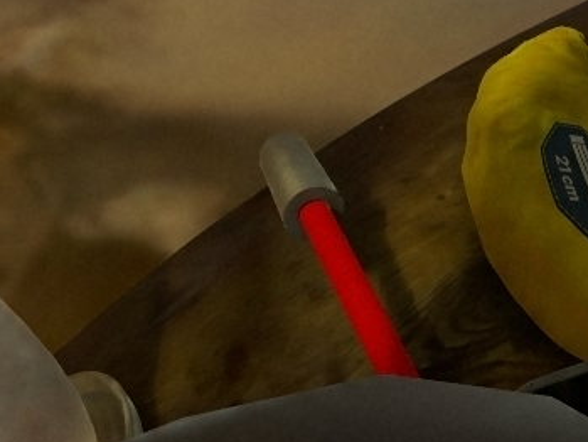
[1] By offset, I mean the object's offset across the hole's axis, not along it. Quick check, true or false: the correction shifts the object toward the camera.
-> False
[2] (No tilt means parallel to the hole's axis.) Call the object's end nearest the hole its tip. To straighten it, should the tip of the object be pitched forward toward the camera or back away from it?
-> The tip should be pitched back away from the camera.
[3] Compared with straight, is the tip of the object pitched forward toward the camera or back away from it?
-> The tip is pitched forward toward the camera.
